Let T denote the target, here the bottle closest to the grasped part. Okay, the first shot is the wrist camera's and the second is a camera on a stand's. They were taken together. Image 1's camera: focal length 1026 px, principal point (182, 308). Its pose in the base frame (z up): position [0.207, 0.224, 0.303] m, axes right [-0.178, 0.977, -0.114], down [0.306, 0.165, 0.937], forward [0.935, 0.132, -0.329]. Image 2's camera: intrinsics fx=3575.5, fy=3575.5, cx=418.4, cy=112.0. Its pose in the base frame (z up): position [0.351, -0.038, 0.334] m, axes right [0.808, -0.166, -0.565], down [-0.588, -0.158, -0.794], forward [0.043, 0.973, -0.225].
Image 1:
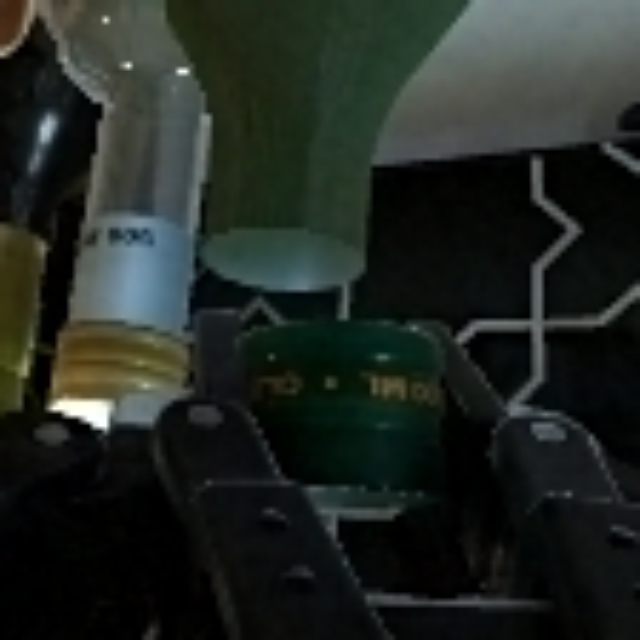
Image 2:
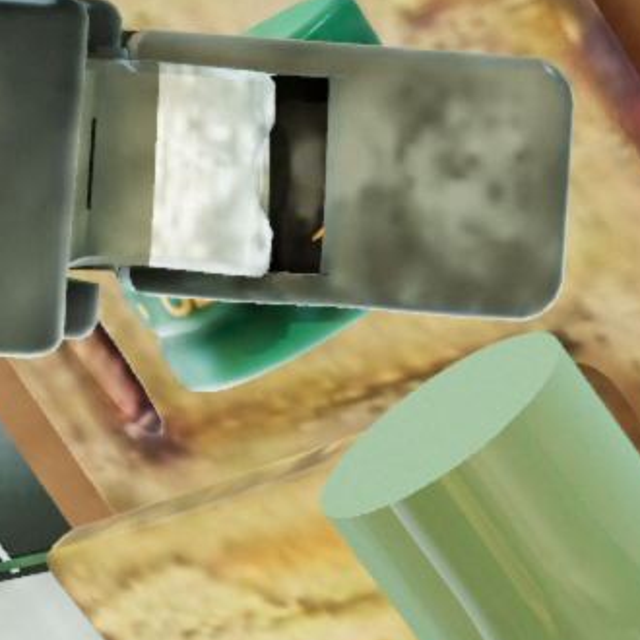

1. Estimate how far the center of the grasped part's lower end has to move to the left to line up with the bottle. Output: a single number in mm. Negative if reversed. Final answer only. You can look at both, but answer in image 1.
9.1
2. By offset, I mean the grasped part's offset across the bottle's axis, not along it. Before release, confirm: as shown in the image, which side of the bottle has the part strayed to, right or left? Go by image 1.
Right
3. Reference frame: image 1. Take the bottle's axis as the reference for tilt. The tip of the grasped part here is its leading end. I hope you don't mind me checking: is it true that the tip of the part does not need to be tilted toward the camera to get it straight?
Yes
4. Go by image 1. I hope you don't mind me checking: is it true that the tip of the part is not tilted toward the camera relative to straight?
No
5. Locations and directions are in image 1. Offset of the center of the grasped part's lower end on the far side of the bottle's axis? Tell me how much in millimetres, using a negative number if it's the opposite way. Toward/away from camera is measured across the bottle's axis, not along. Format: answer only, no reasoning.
1.5
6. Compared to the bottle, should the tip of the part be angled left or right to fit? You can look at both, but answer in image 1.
Right.
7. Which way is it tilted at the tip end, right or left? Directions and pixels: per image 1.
left
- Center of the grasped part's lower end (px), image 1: (336, 343)
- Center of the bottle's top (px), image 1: (282, 261)
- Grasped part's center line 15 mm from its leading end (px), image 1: (335, 442)
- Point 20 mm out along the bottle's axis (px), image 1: (271, 386)
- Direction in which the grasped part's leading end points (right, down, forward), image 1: [0.04, -0.96, 0.26]
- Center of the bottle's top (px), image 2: (438, 423)
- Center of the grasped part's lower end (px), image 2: (335, 299)
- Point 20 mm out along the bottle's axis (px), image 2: (306, 242)
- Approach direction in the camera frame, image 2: [0.57, 0.79, 0.23]
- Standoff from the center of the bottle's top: 12.0 mm
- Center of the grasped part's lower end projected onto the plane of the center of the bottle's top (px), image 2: (412, 404)
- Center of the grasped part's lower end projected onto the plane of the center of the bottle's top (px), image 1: (341, 269)
